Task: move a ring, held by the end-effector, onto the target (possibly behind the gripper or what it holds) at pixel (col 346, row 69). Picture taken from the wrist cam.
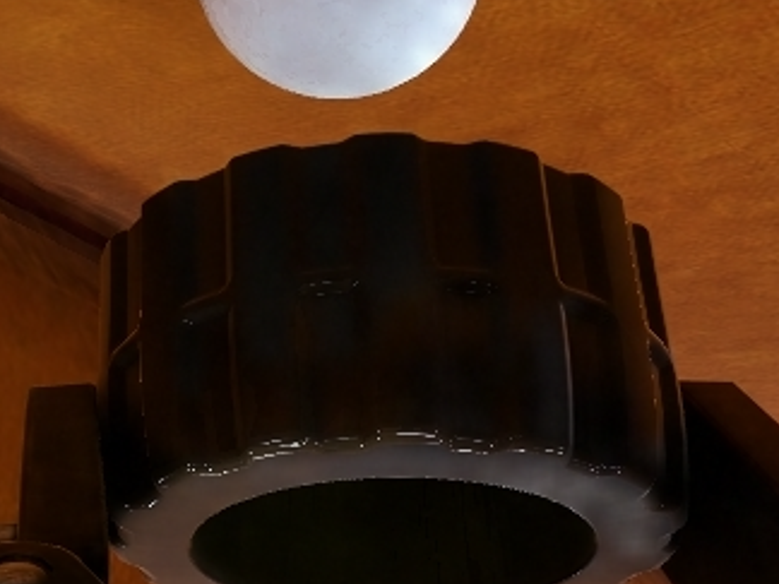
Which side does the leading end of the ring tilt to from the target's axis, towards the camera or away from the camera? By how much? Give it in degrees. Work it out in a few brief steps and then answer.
Leading end at (367, 277)
30 mm back along its center line: (387, 536)
If it were straight, that would be at (390, 537)
The difference has a component of 0.9 px towards the camera
At about 3.27 px/mm, that's 0.9 / 3.27 = 0.3 mm
Its back end leans asin(0.3 / 30) = 1° that way, so its leading end points away from the camera
Final answer: 1 deg away
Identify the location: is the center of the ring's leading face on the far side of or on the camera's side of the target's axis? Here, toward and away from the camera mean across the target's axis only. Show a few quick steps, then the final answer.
Leading end at (367, 277), target at (346, 69)
Gap along the axis ≈ 27.7 mm
Pushed straight on, it lands at (350, 81)
Its miss has a component of 12.2 px away from the camera
Scale that way ≈ 4.68 px/mm
Offset = 12.2 / 4.68 = 2.6 mm
Final answer: Far side
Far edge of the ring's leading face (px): (377, 391)
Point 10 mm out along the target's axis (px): (352, 136)
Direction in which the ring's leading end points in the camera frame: [0.05, -0.81, 0.59]
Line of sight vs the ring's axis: 61 deg
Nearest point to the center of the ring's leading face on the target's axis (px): (363, 267)
